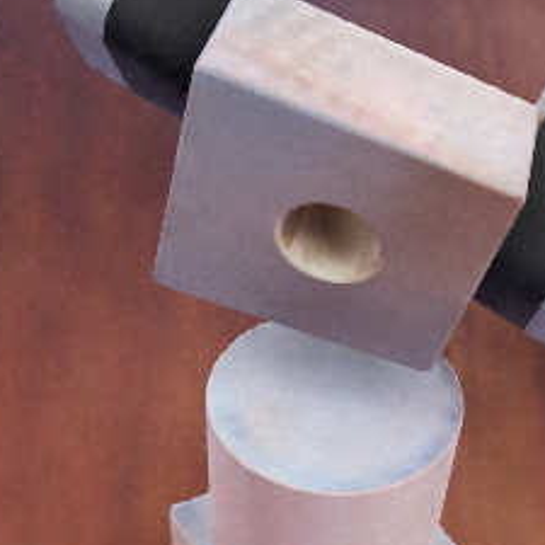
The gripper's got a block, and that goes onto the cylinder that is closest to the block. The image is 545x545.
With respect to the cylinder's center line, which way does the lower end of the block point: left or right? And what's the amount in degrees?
Left, 11°

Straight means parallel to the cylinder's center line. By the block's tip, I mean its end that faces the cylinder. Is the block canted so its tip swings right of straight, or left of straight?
Left

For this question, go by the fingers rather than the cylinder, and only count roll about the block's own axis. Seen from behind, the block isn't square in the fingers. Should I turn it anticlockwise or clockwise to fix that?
clockwise

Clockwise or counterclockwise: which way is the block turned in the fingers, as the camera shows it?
counterclockwise

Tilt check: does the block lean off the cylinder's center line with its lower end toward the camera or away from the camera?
Away

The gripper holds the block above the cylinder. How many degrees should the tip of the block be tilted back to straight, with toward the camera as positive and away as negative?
+6°

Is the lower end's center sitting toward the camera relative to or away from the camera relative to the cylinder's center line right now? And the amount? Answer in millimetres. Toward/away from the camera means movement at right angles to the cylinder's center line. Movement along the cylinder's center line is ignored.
Away, 4.8 mm

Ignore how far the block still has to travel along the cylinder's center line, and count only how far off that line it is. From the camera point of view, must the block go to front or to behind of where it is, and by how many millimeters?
To front, 4.8 mm

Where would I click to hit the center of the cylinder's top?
[340, 393]

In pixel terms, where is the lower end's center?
[312, 285]

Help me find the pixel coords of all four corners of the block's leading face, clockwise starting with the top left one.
[195, 192], [449, 285], [429, 377], [149, 284]

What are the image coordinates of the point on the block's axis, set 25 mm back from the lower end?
[375, 118]

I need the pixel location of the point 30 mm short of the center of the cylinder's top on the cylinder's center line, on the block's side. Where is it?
[360, 190]

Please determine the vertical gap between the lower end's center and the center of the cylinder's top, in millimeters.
12.5 mm

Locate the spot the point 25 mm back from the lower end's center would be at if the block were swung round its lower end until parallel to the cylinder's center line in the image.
[325, 89]

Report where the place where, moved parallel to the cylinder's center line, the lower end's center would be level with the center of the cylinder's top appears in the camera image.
[308, 361]

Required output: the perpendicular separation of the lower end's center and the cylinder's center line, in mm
6.2 mm
